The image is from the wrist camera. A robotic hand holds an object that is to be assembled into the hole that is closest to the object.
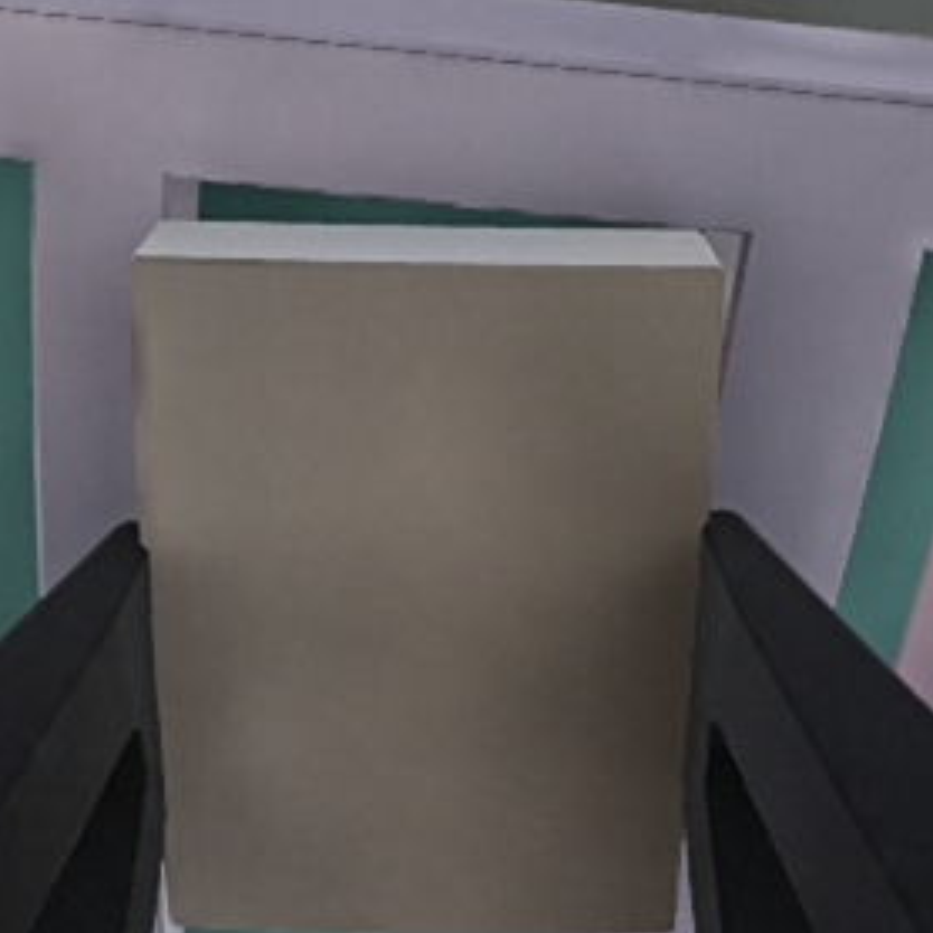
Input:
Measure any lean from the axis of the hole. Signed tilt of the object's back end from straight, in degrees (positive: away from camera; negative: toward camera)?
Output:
-10°
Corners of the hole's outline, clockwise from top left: (167, 172), (747, 232), (627, 814), (157, 772)
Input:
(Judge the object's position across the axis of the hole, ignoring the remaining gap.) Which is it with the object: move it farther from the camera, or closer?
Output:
Move it farther from the camera, 2.0 mm.
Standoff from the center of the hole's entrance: 7.4 mm
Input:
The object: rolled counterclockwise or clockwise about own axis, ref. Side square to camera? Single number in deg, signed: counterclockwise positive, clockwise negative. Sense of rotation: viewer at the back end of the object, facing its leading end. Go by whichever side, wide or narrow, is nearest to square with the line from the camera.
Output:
1
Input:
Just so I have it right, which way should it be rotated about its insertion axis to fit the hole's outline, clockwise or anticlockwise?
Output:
Clockwise
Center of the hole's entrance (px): (421, 538)
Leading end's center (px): (424, 573)
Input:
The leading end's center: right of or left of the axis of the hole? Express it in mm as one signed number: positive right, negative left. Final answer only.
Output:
0.4
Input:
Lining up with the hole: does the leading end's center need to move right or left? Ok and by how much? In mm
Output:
Left, 0.4 mm
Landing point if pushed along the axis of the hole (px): (427, 517)
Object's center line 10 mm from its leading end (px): (422, 639)
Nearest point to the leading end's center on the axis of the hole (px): (418, 595)
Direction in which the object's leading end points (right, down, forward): [-0.03, -0.15, 0.99]
